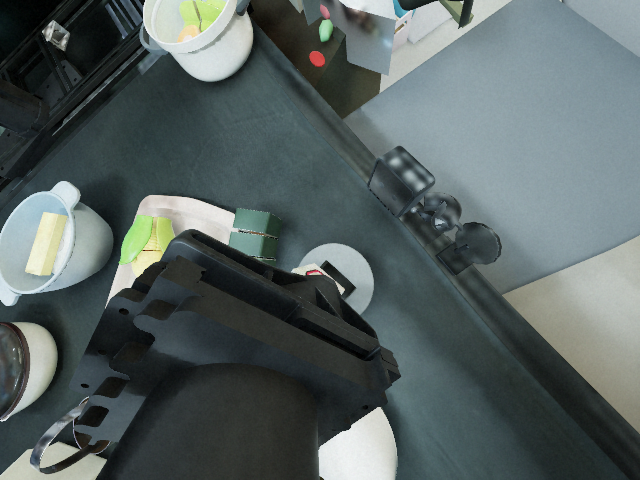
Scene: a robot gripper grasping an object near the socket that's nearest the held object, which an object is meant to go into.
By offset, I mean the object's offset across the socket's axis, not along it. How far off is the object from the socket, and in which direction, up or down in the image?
1.6 mm down
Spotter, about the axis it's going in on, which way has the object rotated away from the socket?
Counterclockwise
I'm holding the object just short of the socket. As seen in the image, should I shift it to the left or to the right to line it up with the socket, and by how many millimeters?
To the right, 7.9 mm
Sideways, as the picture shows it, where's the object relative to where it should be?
Too far left
